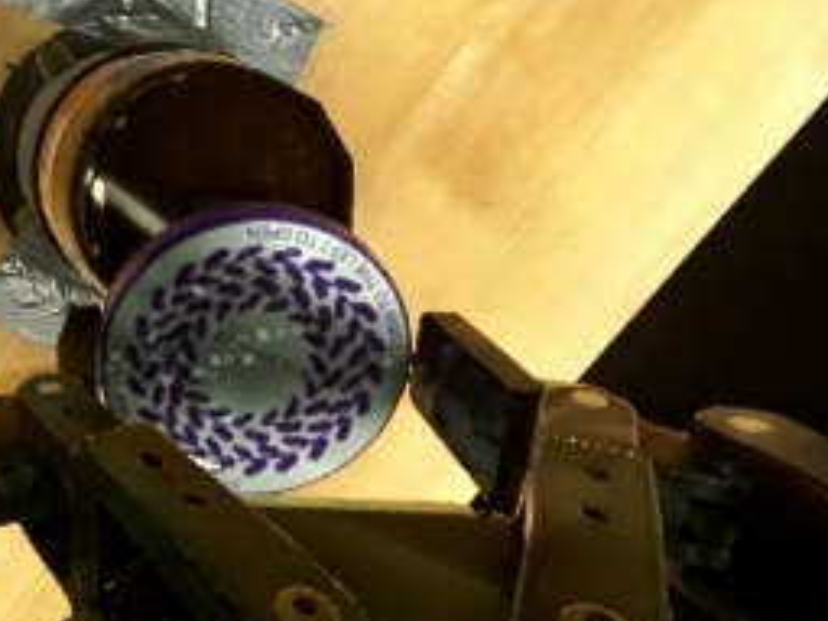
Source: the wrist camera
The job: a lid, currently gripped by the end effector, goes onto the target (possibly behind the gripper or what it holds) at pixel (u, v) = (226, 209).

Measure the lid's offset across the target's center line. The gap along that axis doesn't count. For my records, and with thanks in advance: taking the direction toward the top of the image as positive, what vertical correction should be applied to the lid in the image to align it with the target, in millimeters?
+29.8 mm
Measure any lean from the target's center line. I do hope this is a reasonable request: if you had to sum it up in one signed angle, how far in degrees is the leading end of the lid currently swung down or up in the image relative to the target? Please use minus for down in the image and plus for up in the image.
+4.2°
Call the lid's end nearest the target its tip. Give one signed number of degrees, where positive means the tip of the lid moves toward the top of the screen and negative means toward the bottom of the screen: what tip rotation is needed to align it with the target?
-4.2
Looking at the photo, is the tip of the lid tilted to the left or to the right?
To the right.
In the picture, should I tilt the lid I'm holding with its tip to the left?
Yes
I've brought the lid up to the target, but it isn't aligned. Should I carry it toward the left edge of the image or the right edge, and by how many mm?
The left edge, 3.7 mm
